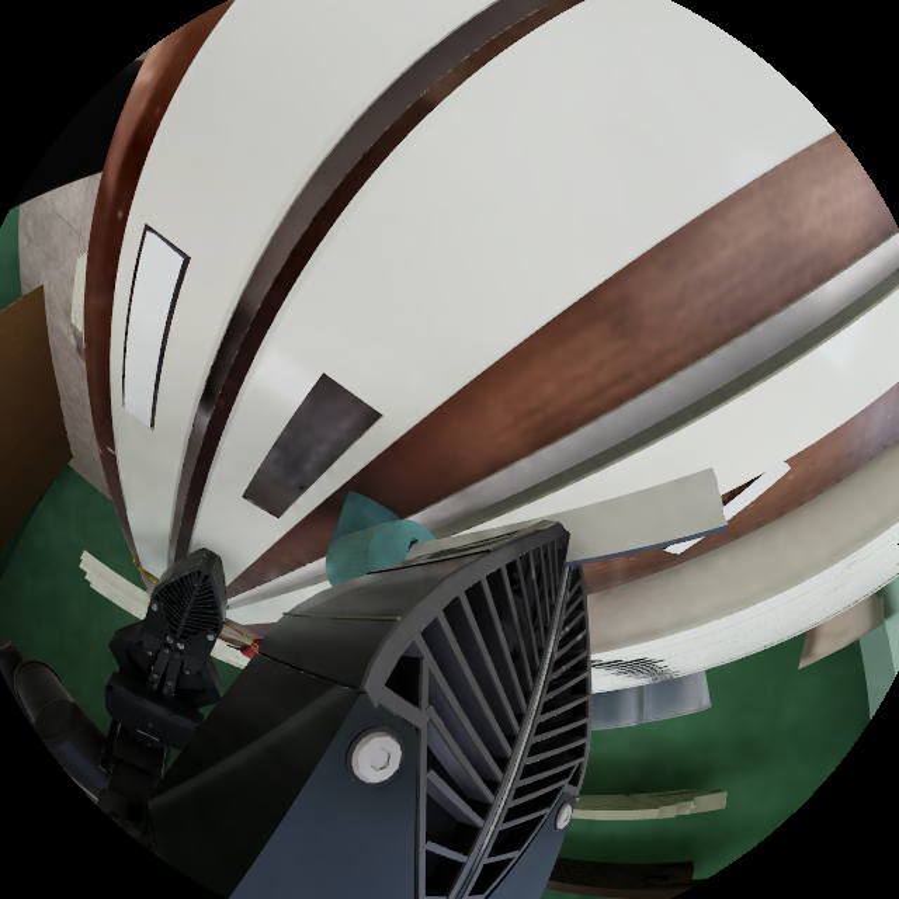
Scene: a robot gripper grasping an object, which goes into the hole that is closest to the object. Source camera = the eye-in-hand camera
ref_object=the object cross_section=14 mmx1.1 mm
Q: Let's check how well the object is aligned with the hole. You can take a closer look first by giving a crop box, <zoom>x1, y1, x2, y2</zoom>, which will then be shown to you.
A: <zoom>340, 490, 490, 640</zoom>
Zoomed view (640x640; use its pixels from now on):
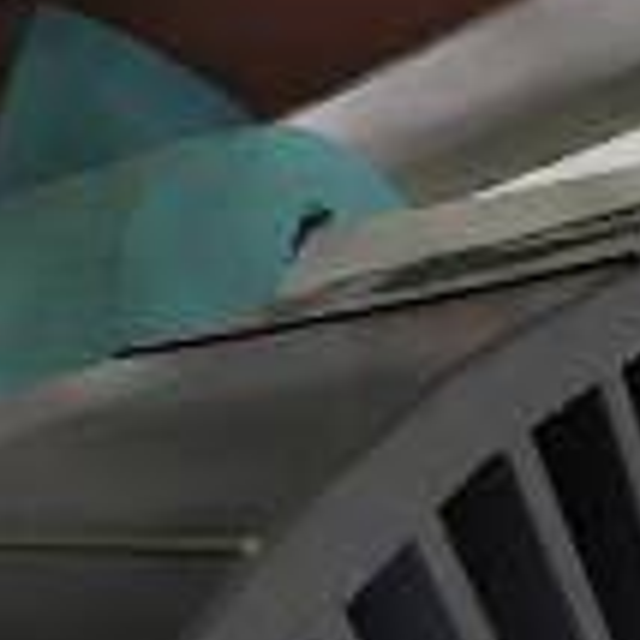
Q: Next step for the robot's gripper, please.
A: Swing the object's tail end 8° closer to the camera, pivoting on its leading end. Twist it 21° counterclockwise, as seen from its tail end. Move the object 5 mm farther from the camera. Then push it straight in.
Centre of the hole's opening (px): (289, 305)
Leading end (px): (264, 309)
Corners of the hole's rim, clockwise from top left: (307, 199), (332, 211), (271, 414), (244, 403)
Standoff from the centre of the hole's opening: 5 mm
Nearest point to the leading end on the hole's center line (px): (330, 300)
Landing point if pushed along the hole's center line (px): (225, 313)
